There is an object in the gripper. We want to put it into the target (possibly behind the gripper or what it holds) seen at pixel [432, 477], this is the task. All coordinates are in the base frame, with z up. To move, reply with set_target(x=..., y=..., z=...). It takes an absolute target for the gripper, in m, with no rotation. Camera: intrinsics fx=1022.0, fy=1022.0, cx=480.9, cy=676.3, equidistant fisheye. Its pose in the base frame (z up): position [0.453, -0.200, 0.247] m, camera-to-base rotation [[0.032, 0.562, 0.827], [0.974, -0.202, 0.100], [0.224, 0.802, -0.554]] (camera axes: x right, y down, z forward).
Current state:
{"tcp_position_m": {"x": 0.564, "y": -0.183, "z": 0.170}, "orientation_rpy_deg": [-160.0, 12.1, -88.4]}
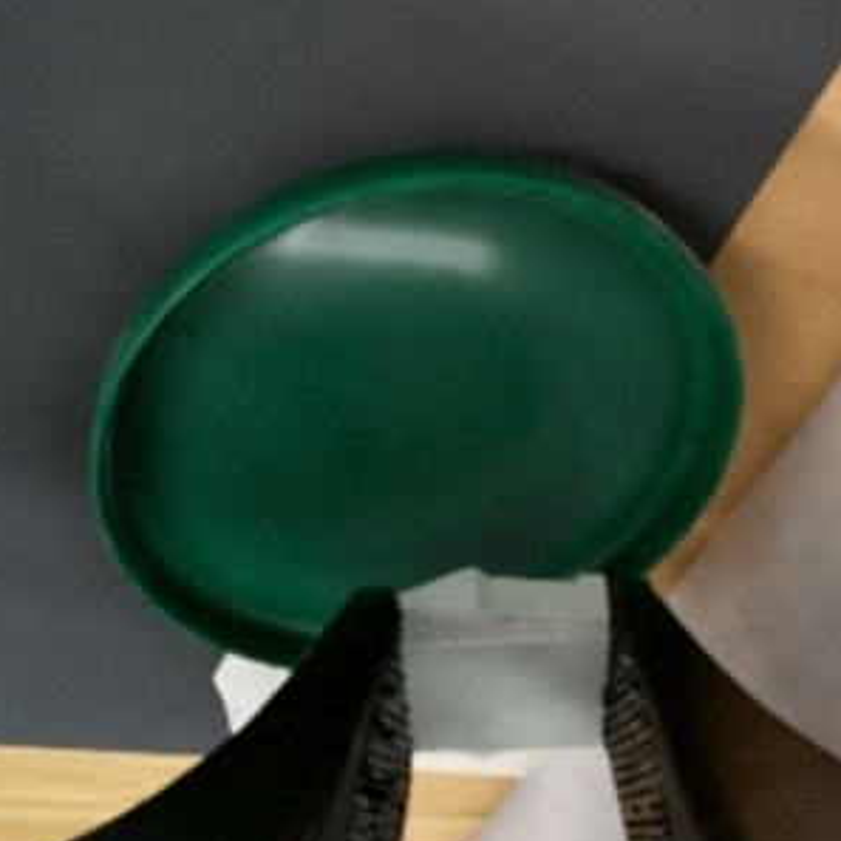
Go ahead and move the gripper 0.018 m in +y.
set_target(x=0.564, y=-0.165, z=0.170)
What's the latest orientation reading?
[-160.0, 12.1, -88.4]
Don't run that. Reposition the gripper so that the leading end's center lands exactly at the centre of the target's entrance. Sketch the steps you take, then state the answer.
Now at {"x": 0.564, "y": -0.183, "z": 0.170}
Move by {"x": -0.016, "y": -0.005, "z": -0.017}
x: 0.564 - 0.016 = 0.548
y: -0.183 - 0.005 = -0.188
z: 0.170 - 0.017 = 0.153
=> set_target(x=0.548, y=-0.188, z=0.153)
